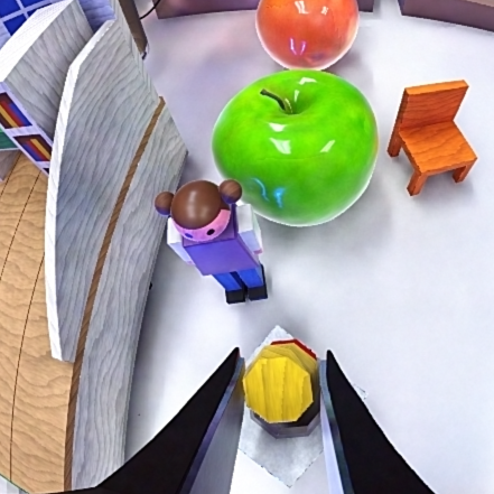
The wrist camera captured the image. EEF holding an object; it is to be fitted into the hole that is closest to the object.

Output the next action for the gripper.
Tilt the object's back end 12° toward the top of the picture, pivoting on its leading end. Shift the object 0.0128 m toward the bottom of the picture. Then guide it straight in.
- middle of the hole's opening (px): (287, 400)
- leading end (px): (288, 367)
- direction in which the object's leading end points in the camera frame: [-0.03, 0.22, 0.98]
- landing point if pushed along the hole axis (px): (289, 367)
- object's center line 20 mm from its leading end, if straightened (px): (283, 365)
